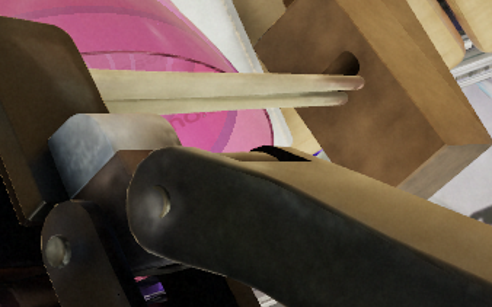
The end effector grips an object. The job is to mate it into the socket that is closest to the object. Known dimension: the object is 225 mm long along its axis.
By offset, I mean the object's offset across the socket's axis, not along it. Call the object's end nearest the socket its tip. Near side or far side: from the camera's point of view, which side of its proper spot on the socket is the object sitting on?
Near side
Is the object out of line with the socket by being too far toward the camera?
Yes
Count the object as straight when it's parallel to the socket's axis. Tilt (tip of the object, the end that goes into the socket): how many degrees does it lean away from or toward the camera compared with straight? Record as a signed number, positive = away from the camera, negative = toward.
3°
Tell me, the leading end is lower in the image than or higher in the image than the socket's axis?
Lower
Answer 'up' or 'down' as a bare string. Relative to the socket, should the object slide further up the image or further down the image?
up
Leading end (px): [351, 90]
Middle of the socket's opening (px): [338, 74]
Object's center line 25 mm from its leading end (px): [307, 90]
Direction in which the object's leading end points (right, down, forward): [0.58, -0.02, 0.82]
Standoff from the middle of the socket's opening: 7 mm
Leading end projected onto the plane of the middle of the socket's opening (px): [363, 91]
